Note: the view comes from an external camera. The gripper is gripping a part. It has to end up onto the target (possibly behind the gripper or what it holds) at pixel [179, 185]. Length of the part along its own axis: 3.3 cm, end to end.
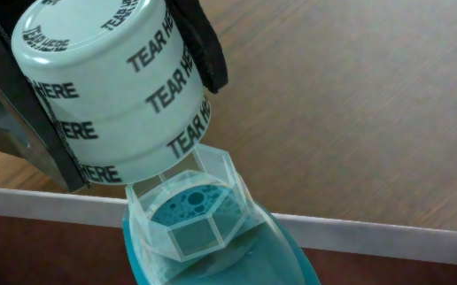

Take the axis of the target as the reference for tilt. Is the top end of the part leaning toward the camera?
No
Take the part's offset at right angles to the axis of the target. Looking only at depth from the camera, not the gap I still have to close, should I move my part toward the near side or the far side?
Toward the far side.
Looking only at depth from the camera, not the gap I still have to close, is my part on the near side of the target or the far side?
It's on the near side.
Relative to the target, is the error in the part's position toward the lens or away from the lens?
Toward the lens
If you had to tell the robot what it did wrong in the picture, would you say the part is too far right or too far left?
I'd say it's too far left.
